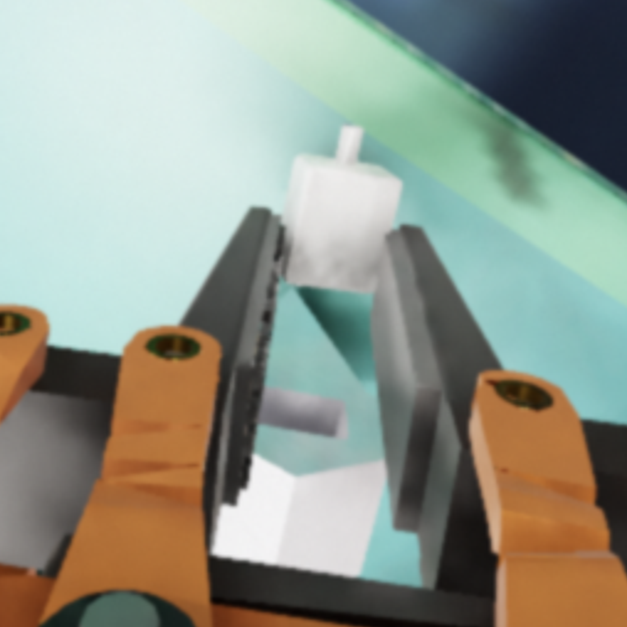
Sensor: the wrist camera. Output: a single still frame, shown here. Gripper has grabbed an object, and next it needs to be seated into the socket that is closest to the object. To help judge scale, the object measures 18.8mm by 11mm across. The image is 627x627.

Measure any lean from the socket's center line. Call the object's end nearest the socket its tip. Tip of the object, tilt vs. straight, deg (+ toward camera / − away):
5°
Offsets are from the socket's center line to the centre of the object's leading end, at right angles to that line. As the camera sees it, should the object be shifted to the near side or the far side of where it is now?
the near side
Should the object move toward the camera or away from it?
toward
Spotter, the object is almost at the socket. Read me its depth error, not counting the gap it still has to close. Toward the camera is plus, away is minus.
-3.0 mm
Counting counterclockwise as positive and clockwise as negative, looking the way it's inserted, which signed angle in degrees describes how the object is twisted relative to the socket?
13°
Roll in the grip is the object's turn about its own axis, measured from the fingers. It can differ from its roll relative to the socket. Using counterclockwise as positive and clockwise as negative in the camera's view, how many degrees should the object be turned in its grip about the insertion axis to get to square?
-16°
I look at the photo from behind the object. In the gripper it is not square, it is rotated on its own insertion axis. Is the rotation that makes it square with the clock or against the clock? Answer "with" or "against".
with
